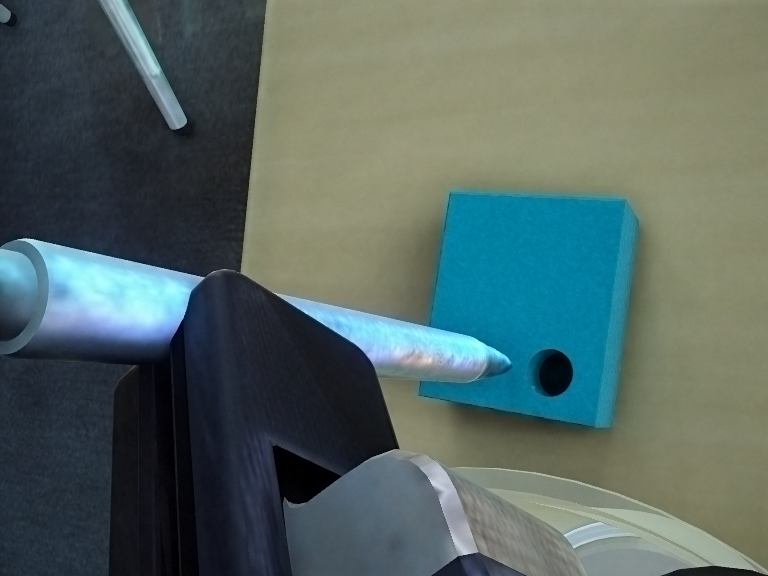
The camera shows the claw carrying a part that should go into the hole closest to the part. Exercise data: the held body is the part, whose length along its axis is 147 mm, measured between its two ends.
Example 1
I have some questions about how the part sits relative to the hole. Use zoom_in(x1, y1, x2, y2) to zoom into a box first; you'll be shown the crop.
zoom_in(450, 260, 640, 450)
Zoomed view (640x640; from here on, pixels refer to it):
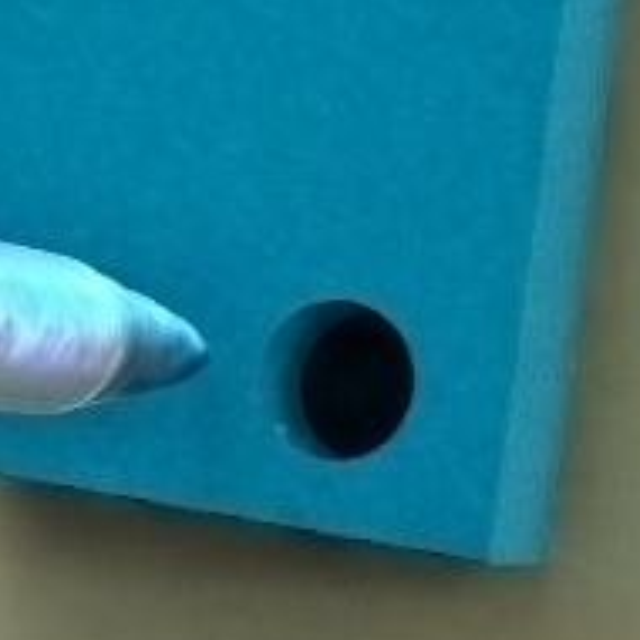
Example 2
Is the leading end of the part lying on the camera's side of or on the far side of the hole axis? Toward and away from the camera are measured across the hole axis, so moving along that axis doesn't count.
Far side
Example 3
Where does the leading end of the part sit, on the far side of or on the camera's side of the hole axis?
Far side
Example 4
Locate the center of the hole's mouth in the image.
(335, 379)
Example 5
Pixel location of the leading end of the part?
(205, 356)
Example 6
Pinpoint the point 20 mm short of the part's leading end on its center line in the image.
(111, 339)
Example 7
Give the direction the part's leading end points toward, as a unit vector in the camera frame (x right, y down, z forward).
[0.43, 0.14, 0.89]
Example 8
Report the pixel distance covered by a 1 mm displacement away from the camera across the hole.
15.0
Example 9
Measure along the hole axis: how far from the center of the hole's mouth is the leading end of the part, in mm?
Can't tell exactly from nearly end-on: roughly 0 to 9 mm. A side view would help.
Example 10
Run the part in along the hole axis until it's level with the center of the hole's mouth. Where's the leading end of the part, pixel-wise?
(211, 357)
